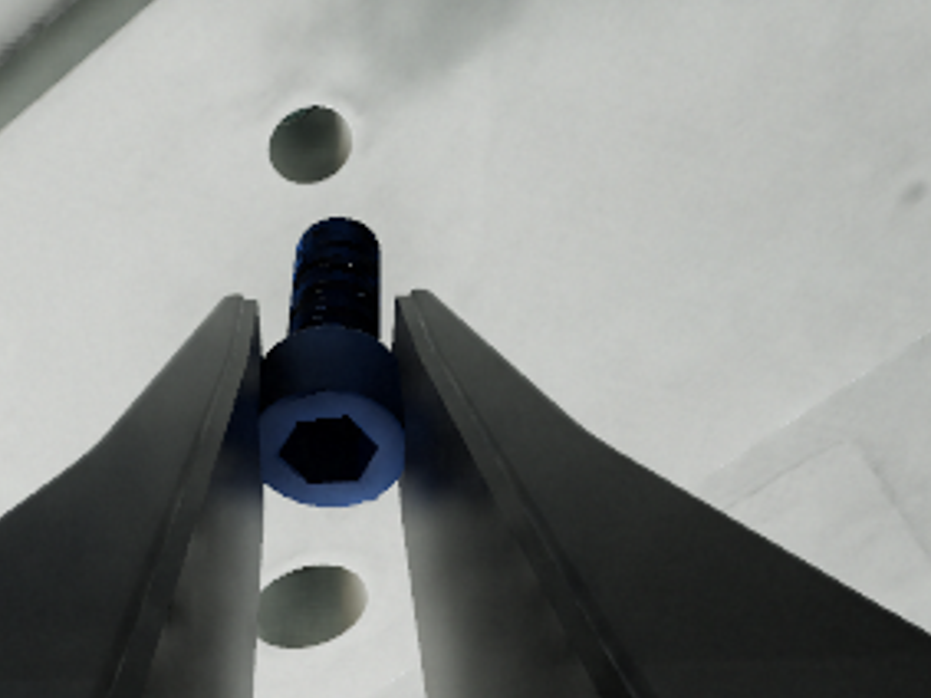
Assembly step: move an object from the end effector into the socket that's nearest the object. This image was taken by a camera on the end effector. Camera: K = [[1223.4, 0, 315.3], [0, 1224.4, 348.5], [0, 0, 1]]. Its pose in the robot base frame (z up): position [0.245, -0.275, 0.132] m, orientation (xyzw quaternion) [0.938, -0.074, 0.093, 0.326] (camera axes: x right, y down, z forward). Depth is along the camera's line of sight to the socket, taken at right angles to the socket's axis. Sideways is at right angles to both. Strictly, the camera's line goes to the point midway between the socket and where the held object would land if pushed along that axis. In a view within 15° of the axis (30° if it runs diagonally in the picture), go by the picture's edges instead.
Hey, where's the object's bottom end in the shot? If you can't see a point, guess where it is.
[338, 250]
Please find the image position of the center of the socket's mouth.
[311, 146]
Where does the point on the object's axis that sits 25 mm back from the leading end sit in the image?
[329, 421]
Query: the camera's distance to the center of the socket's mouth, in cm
13.0 cm
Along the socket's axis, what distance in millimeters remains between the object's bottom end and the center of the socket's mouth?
16.6 mm
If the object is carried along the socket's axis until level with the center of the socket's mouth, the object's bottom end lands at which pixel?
[301, 167]
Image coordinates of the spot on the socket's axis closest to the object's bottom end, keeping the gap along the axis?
[349, 228]
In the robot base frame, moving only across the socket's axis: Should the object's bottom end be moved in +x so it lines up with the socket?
Yes
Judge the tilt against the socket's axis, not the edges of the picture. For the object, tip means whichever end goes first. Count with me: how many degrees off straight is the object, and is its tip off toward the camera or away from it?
6 degrees, away from the camera.
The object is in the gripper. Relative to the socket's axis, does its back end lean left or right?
Left
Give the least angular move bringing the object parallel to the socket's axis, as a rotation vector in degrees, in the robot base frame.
[2, 15, 0]
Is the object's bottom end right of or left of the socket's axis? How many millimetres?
Left, 1.9 mm
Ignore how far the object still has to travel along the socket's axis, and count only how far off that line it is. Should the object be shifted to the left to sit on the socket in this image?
No
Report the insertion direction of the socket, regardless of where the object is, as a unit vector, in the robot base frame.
[0.00, 0.00, -1.00]
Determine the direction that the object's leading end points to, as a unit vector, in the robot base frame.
[0.26, -0.03, -0.96]
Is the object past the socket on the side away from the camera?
Yes
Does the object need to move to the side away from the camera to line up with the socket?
No
